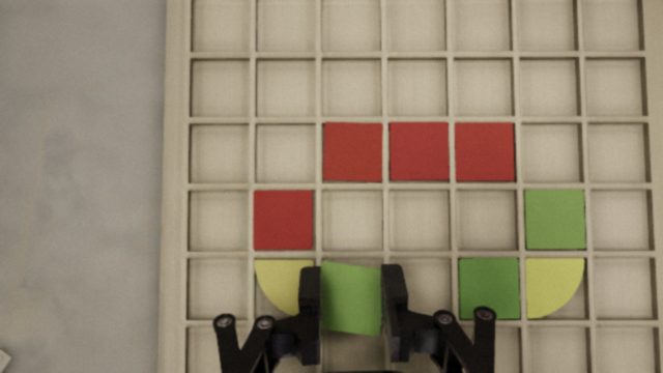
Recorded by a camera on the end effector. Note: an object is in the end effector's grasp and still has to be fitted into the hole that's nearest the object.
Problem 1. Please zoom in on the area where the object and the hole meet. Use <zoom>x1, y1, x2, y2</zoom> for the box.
<zoom>270, 230, 400, 360</zoom>
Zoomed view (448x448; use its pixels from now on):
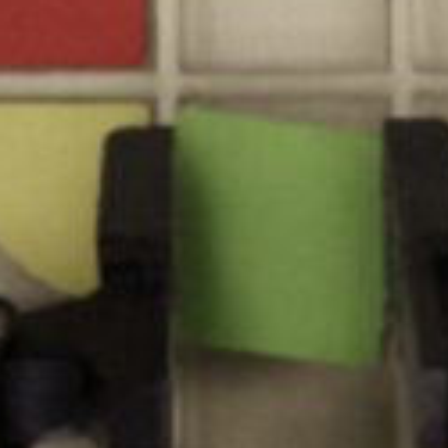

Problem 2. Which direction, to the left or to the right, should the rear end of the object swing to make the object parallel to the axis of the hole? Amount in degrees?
0 degrees

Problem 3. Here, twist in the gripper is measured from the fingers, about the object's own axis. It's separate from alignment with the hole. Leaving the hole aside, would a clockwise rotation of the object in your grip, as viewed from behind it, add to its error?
Yes

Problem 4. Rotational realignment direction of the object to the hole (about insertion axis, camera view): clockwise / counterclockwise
counterclockwise

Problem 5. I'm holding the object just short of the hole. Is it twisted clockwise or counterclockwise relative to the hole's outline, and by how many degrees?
Clockwise, 8 degrees.

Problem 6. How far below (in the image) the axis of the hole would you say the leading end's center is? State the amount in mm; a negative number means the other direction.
+1

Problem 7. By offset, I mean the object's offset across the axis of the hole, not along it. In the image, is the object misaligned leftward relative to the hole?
Yes
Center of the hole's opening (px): [286, 203]
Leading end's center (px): [276, 232]

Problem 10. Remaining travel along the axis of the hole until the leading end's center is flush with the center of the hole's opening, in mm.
Can't tell exactly from nearly end-on: probably 3 to 24 mm. A look from the side would settle it.
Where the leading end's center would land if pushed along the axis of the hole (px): [272, 210]
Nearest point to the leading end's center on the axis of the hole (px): [292, 225]
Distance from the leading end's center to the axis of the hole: 2 mm
